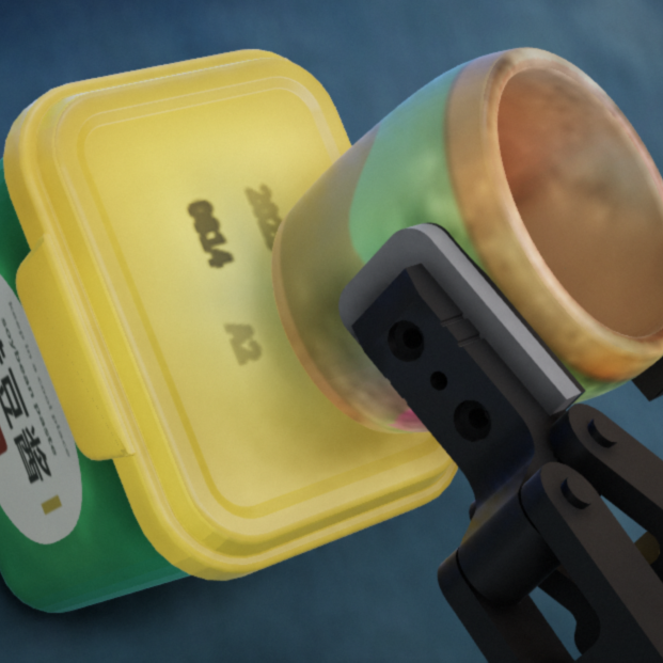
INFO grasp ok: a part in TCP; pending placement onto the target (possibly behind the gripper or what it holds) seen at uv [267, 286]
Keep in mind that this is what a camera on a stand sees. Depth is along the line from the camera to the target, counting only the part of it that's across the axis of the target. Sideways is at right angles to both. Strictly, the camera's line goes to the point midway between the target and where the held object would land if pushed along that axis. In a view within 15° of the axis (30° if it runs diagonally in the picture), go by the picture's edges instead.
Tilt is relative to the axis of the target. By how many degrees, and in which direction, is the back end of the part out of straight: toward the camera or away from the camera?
13.7°, away from the camera

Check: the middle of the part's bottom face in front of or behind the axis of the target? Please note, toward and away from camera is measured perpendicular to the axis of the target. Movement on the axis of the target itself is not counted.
Behind
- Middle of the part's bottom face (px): (353, 317)
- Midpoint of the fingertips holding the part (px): (487, 241)
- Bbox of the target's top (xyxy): [31, 44, 485, 563]
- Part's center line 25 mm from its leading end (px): (462, 263)
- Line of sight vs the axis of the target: 41.1 degrees
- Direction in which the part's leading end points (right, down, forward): [-0.72, 0.39, 0.57]
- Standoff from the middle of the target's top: 0.5 cm
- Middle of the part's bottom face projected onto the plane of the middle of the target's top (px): (337, 326)
